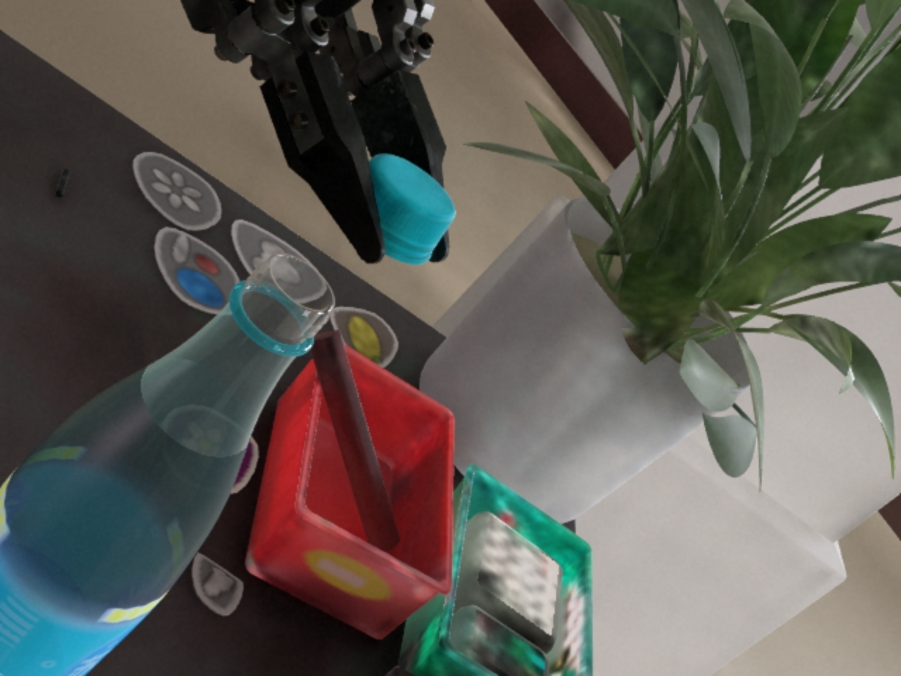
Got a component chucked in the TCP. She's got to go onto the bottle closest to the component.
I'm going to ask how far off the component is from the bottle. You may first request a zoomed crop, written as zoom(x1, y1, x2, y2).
zoom(220, 120, 450, 350)
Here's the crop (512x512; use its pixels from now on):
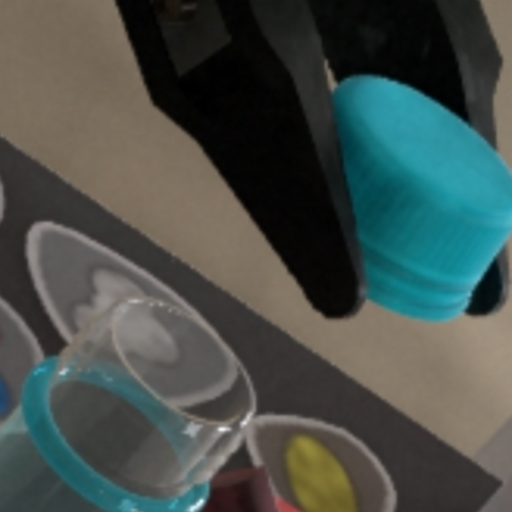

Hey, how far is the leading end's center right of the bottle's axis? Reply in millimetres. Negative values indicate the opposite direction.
8.1

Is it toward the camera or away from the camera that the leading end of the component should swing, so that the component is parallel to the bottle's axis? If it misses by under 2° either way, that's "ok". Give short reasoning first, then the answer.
If it were straight, the component would be seen about 64° from end-on
It's seen about 67° from end-on
Its tail end leans 67 - 64 = 3° away from the camera, so its leading end points toward the camera
=> Away

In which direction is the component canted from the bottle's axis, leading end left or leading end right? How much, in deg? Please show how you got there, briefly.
Leading end at (364, 241)
10 mm back along its center line: (405, 185)
If it were straight, that would be at (409, 190)
The difference has a component of 5.9 px left
At about 7.61 px/mm, that's 5.9 / 7.61 = 0.8 mm
Its tail end leans asin(0.8 / 10) = 5° that way, so its leading end points right
=> Right, 5°

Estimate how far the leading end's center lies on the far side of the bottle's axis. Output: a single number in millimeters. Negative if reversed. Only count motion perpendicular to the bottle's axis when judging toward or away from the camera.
12.0

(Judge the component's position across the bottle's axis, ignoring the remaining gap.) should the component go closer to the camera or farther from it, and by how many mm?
closer to the camera, 12.0 mm

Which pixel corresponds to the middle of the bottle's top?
(181, 362)

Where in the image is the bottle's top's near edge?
(150, 398)

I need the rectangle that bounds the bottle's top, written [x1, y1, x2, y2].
[104, 295, 256, 431]

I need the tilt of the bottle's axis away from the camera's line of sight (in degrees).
60°

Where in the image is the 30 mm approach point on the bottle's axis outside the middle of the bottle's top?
(311, 208)

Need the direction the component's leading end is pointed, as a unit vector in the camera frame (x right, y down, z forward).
[-0.56, 0.71, 0.42]

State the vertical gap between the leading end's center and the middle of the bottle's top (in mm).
25.5 mm

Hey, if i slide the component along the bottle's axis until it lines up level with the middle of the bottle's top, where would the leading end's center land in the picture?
(255, 368)

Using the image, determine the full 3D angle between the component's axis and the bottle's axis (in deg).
5°

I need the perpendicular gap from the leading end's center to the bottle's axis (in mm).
14.5 mm
